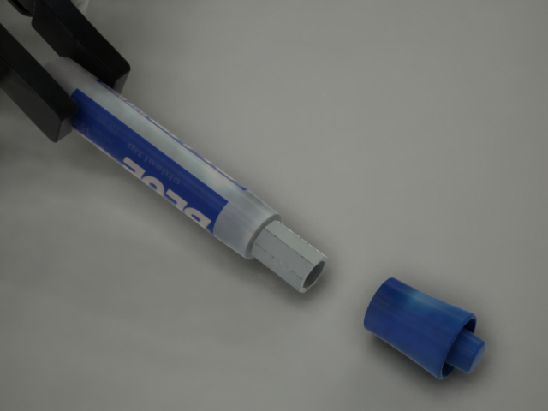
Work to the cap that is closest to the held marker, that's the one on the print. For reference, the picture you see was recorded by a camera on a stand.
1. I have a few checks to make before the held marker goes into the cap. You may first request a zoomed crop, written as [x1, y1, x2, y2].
[210, 150, 460, 400]
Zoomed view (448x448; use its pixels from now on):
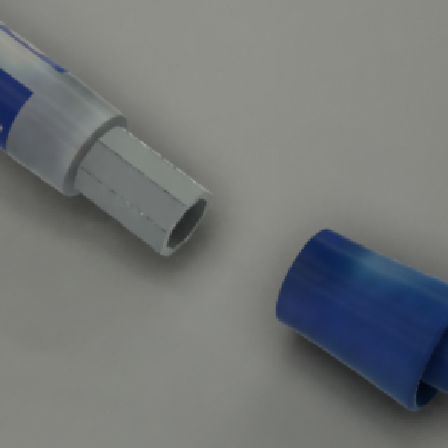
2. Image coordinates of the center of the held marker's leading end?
(186, 224)
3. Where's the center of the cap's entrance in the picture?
(305, 275)
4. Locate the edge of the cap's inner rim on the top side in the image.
(328, 233)
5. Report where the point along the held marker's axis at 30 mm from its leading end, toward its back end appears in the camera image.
(45, 117)
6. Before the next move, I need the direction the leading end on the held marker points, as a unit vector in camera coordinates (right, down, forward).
[0.76, 0.55, -0.35]
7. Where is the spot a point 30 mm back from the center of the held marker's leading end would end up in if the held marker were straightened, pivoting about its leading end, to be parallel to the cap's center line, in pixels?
(41, 142)
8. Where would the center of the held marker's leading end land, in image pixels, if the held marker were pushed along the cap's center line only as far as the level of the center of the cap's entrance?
(299, 287)
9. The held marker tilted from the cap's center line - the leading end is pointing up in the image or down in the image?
down
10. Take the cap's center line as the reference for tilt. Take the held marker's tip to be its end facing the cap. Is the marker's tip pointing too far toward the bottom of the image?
Yes
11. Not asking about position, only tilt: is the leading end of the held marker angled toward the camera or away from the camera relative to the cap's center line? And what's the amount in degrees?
away, 7.6°
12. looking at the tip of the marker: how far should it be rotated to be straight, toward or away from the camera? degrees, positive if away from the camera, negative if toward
-7.6°
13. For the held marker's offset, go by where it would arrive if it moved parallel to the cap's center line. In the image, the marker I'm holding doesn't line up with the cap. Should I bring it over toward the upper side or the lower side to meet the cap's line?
upper
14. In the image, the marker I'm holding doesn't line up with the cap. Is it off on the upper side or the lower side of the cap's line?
lower
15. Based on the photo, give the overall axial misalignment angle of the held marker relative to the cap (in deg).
10.5°
